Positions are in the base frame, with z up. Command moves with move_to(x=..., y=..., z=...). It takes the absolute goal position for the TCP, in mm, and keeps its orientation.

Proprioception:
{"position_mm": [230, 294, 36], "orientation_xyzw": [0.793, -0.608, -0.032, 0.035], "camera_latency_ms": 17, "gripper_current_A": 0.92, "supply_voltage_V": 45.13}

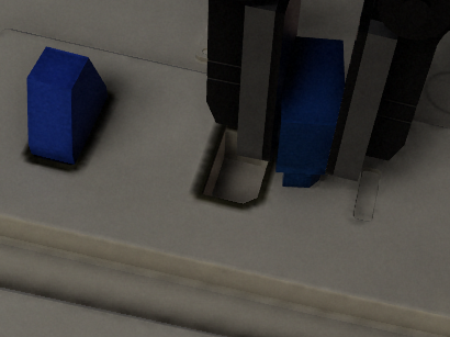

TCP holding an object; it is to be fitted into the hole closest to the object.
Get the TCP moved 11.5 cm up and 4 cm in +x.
move_to(x=270, y=294, z=151)
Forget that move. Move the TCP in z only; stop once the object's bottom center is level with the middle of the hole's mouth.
move_to(x=230, y=294, z=34)
